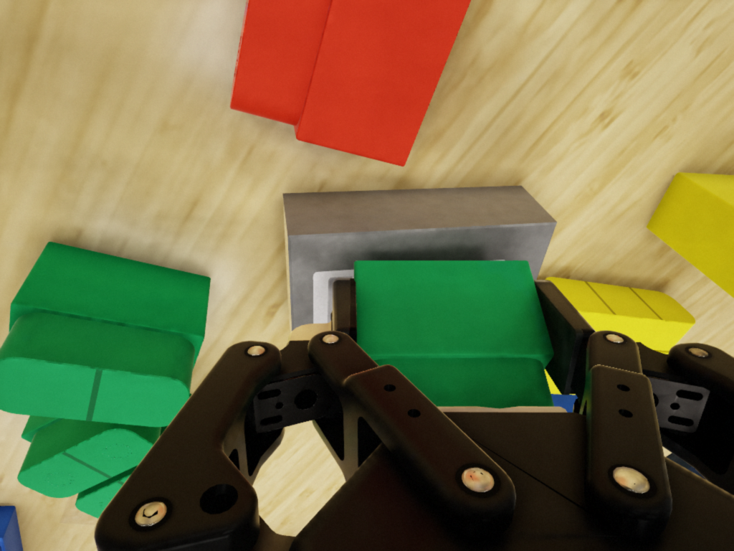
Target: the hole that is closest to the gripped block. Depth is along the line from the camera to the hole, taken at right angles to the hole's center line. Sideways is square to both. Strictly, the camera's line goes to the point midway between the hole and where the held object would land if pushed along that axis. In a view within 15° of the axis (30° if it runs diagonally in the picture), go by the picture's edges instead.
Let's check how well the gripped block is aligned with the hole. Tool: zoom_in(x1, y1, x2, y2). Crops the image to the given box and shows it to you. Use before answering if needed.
zoom_in(250, 100, 690, 540)
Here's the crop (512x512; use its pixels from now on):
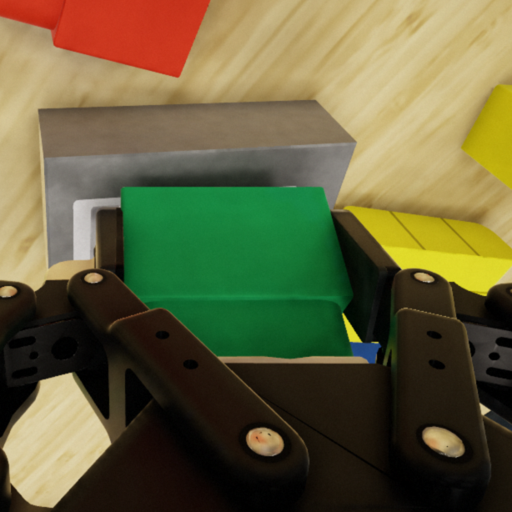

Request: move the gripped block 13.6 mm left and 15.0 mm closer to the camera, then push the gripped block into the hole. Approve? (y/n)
No. That move goes the wrong way. Swing the gripped block's rear end 14° right and 11° closer to the camera, pivoting on its leading end. Turn it 4° clockwise, as seen from its rear end. Move the gripped block 13.6 mm left and 15.0 mm farther from the camera. Then push it straight in.

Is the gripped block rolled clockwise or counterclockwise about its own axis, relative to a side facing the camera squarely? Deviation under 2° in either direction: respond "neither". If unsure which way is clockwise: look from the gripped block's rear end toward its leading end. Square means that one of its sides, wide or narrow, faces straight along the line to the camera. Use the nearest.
Clockwise
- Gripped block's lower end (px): (216, 216)
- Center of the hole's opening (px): (183, 240)
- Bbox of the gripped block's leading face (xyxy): [120, 186, 324, 242]
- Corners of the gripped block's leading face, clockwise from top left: (120, 186), (324, 186), (297, 242), (120, 242)
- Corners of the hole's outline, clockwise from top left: (90, 206), (281, 193), (260, 267), (89, 284)
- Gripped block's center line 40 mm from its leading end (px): (231, 330)
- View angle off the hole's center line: 45°
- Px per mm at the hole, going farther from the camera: 2.0
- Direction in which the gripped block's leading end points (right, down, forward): [-0.02, -0.80, 0.60]
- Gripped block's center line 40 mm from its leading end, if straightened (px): (261, 307)
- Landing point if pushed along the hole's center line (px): (206, 196)
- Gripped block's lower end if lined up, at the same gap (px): (191, 260)
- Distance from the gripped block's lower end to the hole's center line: 20.2 mm
